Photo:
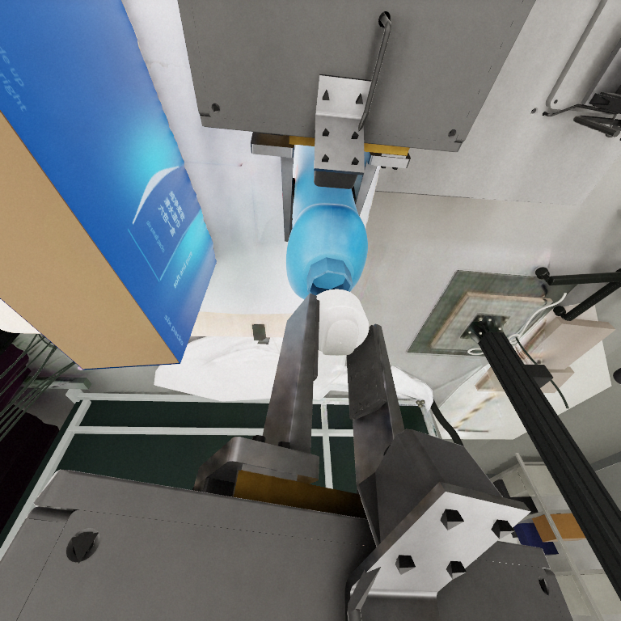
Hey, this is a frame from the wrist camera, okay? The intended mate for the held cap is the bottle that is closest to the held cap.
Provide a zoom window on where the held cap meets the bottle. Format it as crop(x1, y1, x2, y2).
crop(250, 230, 400, 380)
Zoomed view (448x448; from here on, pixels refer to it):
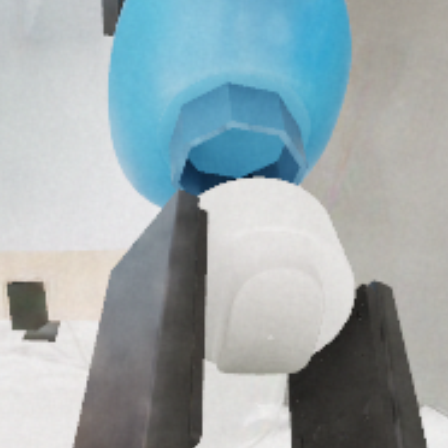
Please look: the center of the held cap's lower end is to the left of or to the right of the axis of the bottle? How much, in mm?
Right, 0.4 mm
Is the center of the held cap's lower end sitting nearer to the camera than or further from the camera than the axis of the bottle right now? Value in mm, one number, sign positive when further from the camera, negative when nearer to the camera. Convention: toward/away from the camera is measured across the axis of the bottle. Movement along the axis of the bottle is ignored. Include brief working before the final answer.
Leading end at [250, 249], bottle at [238, 175]
Gap along the axis ≈ 14.8 mm
Pushed straight on, it lands at [243, 196]
Its miss has a component of 21.3 px further from the camera
Scale that way ≈ 3.76 px/mm
Offset = 21.3 / 3.76 = 5.7 mm
Answer: +5.7
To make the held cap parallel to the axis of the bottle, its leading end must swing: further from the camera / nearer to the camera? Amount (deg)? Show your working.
If it were straight, the held cap would be seen about 47° from end-on
It's seen about 37° from end-on
Its back end leans 47 - 37 = 10° nearer to the camera, so its leading end points further from the camera
Answer: Nearer, 10°
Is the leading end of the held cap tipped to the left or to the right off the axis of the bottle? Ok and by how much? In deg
Left, 3°
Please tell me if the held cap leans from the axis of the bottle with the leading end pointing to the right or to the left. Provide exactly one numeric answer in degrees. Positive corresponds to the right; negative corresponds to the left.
-3
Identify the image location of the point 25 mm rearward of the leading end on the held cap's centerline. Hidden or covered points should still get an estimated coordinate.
[270, 339]
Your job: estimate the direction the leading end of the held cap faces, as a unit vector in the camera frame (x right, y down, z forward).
[-0.07, -0.58, 0.81]
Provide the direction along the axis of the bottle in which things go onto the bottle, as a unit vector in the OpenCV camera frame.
[-0.03, -0.71, 0.70]
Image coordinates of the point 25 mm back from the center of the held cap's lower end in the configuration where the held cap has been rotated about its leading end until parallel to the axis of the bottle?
[263, 357]
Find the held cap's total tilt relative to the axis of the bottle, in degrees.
10°
